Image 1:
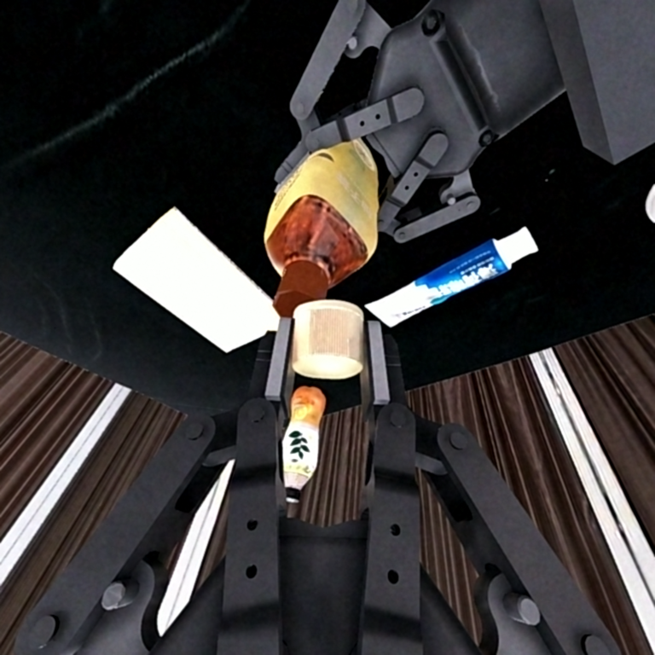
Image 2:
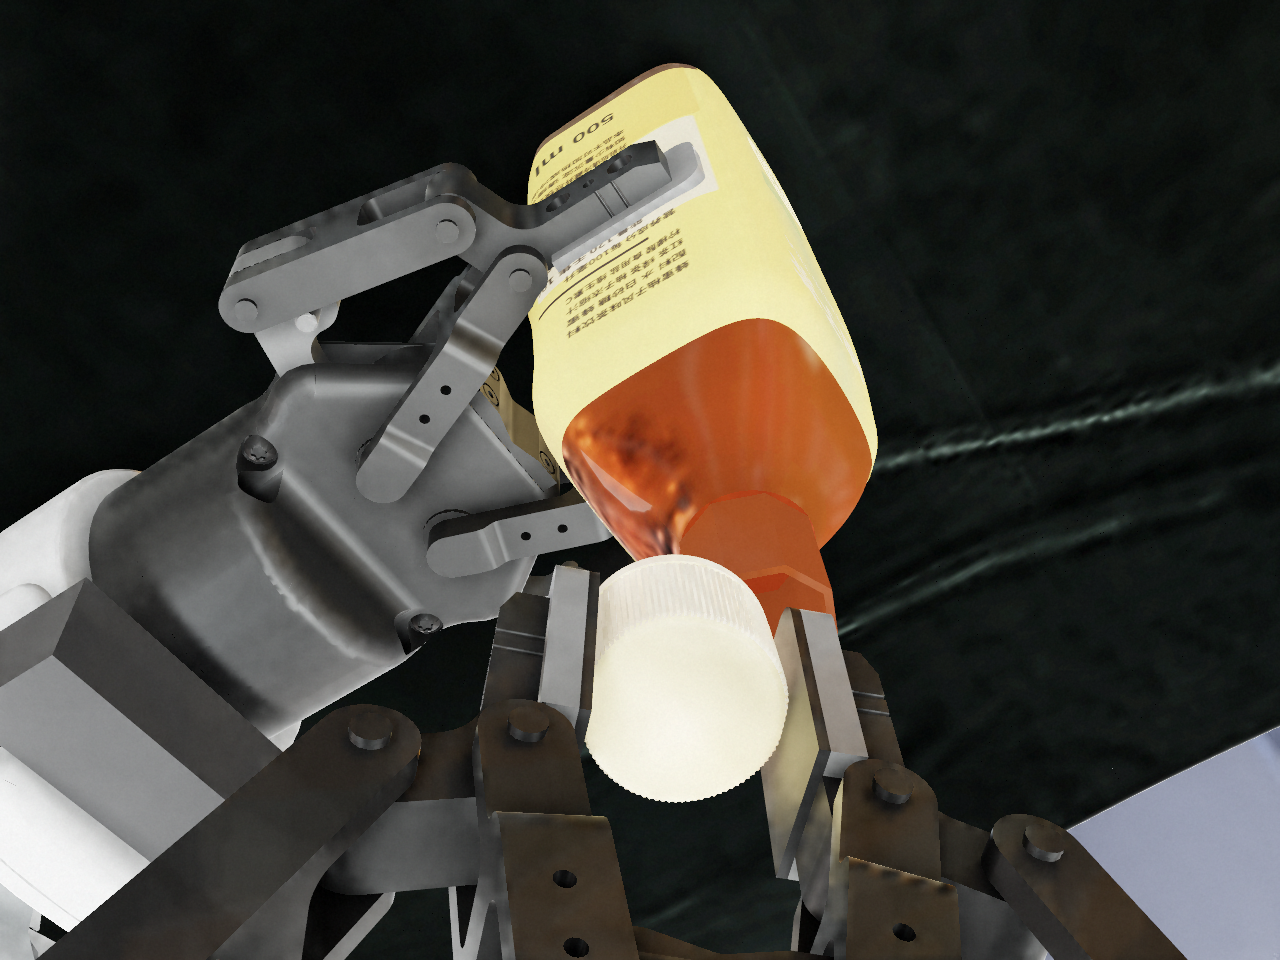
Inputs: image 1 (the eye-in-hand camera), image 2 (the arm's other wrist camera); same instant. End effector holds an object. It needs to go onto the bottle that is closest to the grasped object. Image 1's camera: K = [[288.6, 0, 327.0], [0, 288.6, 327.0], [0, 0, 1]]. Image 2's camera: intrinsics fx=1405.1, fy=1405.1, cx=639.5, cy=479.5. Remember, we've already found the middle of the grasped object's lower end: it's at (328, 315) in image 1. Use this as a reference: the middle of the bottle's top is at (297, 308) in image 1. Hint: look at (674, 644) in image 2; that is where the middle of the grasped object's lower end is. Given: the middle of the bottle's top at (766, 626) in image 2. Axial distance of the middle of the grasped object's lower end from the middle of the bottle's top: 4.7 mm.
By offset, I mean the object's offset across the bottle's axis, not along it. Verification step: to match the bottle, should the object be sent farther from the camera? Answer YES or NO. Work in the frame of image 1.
YES
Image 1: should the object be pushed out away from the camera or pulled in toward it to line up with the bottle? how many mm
pushed out away from the camera, 5 mm
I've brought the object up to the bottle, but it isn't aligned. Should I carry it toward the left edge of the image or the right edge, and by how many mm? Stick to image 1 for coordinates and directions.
The left edge, 15 mm
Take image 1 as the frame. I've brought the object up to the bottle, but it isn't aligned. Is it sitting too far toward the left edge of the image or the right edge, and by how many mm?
The right edge, 15 mm
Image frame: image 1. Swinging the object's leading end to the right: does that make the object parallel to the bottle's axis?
yes
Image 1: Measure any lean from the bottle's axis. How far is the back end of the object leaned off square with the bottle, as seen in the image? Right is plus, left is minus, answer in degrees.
8.4°
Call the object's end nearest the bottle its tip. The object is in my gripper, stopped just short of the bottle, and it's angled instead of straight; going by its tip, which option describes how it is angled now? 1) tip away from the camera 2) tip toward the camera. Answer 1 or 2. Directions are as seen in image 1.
2
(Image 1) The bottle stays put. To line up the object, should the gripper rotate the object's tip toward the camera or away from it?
Rotate the tip 14.6° away from the camera.
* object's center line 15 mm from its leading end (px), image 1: (327, 346)
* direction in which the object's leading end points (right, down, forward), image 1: [0.03, -0.89, 0.45]
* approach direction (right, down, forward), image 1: [0.13, -0.73, 0.67]
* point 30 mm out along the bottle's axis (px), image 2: (799, 755)
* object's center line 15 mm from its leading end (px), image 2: (680, 683)
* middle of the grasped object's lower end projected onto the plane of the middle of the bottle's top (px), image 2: (671, 626)
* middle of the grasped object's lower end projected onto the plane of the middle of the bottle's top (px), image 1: (330, 308)
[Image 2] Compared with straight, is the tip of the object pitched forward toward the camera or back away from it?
The tip is pitched back away from the camera.
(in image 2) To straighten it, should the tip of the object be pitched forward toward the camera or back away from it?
The tip should be pitched forward toward the camera.
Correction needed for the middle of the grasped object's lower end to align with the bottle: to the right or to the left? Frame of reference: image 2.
right
